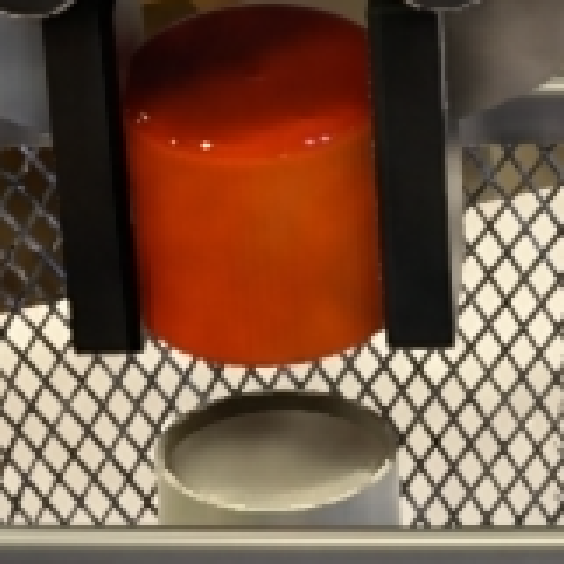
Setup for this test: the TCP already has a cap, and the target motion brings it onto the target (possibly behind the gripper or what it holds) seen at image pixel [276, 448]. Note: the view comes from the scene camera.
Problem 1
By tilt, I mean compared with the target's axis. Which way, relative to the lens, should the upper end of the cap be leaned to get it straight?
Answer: Away from the lens

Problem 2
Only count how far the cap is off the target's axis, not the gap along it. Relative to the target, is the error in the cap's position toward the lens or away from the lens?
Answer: Away from the lens
